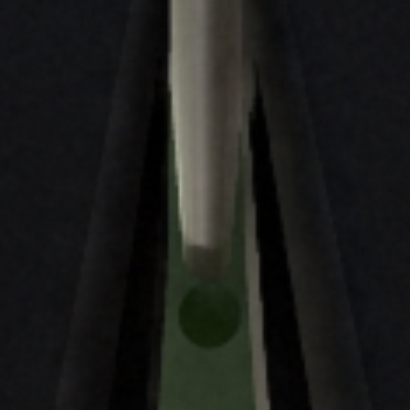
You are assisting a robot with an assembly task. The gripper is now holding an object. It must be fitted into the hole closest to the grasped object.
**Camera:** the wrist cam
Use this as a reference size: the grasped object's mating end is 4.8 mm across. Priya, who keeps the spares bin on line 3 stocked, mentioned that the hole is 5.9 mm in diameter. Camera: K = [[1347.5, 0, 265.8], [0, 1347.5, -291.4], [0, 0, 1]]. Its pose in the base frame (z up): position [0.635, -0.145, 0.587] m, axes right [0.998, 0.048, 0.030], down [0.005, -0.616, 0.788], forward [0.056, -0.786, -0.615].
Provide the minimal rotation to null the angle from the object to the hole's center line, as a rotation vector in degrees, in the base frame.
[-2, 0, -1]
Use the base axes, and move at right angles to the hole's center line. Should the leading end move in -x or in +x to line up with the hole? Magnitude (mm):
0.3 mm +x
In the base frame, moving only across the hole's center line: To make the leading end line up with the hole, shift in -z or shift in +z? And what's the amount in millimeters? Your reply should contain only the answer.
4.3 mm +z
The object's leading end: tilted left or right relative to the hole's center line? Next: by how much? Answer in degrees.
0.7° right
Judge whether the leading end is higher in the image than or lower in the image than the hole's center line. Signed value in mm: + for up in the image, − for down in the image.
4.3
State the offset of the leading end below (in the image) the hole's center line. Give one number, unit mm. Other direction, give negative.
-4.3
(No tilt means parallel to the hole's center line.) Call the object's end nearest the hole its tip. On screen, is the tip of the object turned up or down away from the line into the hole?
up
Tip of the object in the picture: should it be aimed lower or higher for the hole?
lower
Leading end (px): [207, 259]
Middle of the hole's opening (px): [210, 314]
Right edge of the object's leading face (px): [230, 259]
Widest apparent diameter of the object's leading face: 49 px
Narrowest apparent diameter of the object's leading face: 46 px
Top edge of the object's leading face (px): [208, 235]
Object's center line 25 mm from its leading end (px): [207, 179]
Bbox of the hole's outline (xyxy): [178, 282, 241, 348]
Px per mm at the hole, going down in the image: 11.2
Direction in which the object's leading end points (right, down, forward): [-0.03, 0.59, 0.81]
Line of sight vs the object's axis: 13.8°
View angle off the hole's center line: 13.9°
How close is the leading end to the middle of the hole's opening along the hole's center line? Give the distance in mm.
Hard to tell from nearly end-on: roughly 0 to 7 mm. A side view would settle it.
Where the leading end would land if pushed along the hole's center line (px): [207, 267]
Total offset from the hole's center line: 4.3 mm
